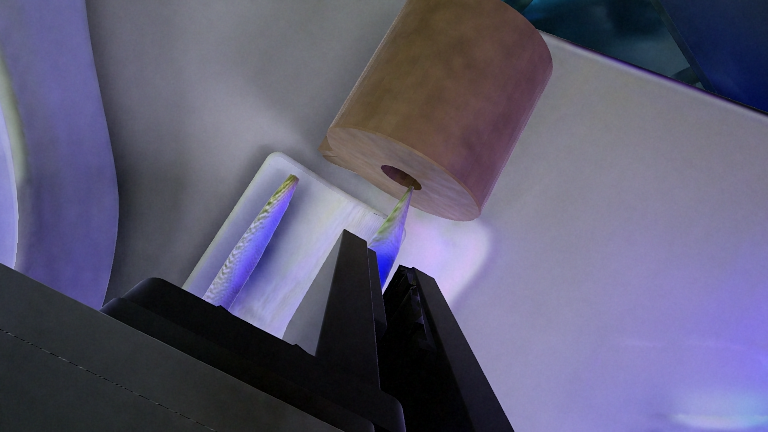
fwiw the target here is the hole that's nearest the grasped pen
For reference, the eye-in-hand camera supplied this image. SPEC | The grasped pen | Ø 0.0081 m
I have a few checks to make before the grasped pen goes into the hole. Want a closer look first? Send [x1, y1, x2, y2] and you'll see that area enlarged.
[350, 140, 480, 270]
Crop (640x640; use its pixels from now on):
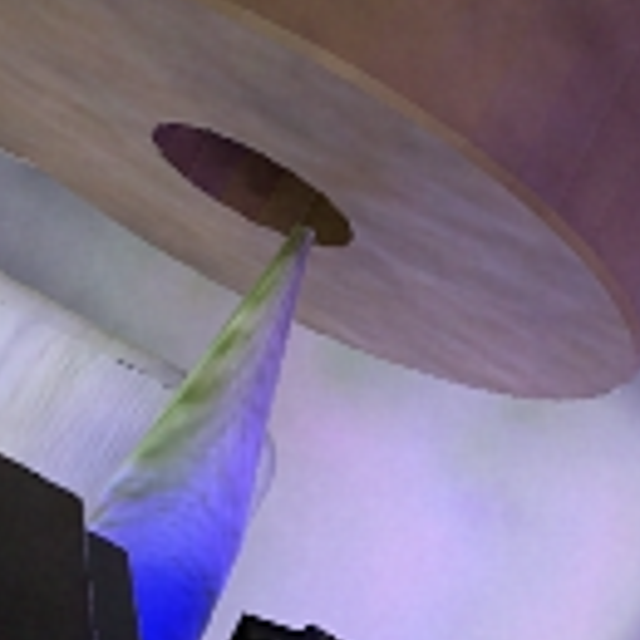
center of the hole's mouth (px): (252, 186)
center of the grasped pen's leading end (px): (303, 230)
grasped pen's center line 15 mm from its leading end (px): (207, 442)
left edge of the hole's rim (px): (151, 130)
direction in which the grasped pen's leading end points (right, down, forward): [0.38, -0.81, 0.45]
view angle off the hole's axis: 73.7°
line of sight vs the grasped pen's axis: 58.8°
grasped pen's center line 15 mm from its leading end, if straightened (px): (180, 454)
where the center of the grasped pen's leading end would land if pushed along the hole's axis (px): (311, 216)
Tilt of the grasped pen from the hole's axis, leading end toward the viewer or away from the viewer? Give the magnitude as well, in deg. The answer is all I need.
15.3° away
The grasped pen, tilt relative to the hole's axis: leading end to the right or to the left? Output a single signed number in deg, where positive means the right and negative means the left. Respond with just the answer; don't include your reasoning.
-3.5
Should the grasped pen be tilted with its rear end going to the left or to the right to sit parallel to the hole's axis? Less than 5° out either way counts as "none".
none
